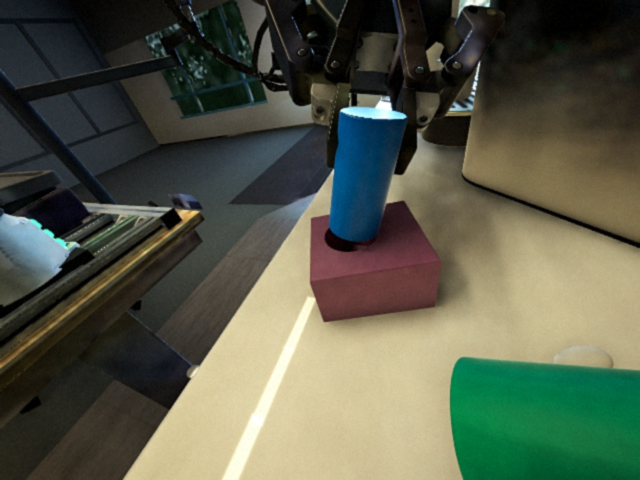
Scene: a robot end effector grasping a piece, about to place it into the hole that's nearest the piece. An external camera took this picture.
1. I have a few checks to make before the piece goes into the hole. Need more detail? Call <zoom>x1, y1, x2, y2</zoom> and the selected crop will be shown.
<zoom>220, 90, 460, 330</zoom>
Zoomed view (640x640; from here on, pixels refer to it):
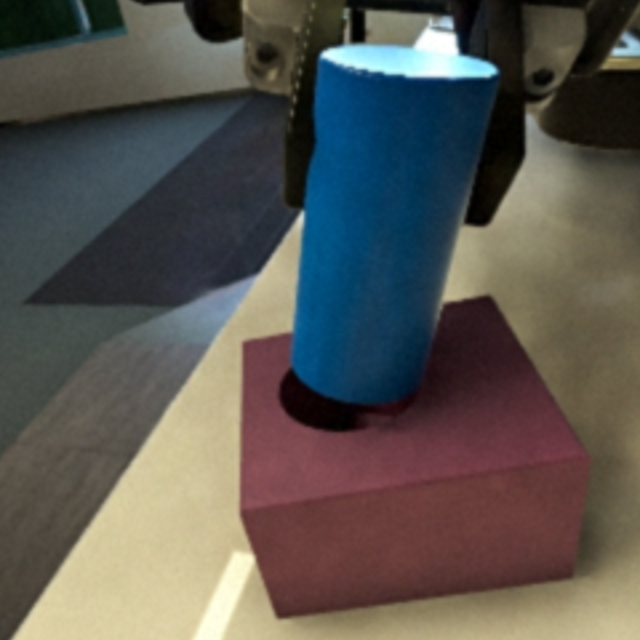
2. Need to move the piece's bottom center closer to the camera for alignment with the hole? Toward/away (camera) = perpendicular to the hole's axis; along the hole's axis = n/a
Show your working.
Bottom at (356, 365), hole at (349, 382)
Gap along the axis ≈ 6.2 mm
Pushed straight in, it lands at (359, 386)
Its miss has a component of 5.5 px closer to the camera
Scale that way ≈ 2.68 px/mm
Offset = 5.5 / 2.68 = 2.1 mm
Answer: no
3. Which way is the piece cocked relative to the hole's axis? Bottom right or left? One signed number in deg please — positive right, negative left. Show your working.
Bottom at (356, 365)
50 mm back along its center line: (397, 128)
If it were straight, that would be at (322, 136)
The difference has a component of 75.9 px right
At about 5.86 px/mm, that's 75.9 / 5.86 = 13.0 mm
Its top leans asin(13.0 / 50) = 15° that way, so its bottom points left
Answer: -15
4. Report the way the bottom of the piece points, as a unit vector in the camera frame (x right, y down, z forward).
[-0.06, 0.79, 0.61]
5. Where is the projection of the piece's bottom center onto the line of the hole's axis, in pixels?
(345, 361)
